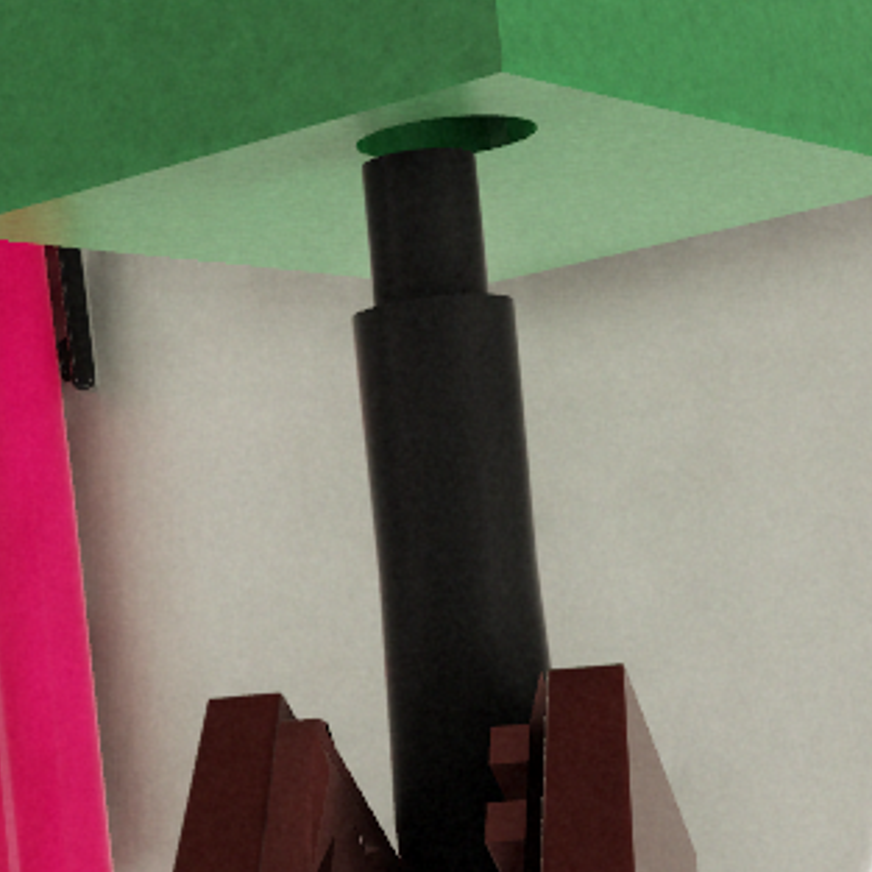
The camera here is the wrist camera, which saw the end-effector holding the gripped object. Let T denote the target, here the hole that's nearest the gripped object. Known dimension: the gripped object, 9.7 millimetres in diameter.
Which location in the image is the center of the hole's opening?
[446, 137]
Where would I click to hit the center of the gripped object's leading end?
[418, 161]
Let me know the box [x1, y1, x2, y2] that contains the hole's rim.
[355, 114, 537, 159]
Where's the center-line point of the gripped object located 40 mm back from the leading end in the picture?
[487, 867]
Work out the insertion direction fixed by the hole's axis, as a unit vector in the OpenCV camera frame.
[-0.12, -0.94, 0.31]
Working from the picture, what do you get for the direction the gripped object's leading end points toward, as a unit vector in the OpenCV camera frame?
[-0.12, -0.94, 0.32]
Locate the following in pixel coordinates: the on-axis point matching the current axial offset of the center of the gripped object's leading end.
[450, 170]
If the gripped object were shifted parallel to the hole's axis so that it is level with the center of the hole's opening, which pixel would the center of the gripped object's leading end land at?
[415, 128]
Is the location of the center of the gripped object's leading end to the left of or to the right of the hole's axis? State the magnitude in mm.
Left, 2 mm
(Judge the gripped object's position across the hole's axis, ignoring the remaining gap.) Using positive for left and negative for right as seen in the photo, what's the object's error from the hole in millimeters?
+2 mm
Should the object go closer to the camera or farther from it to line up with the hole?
Farther
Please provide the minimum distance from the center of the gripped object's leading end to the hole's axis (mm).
4 mm
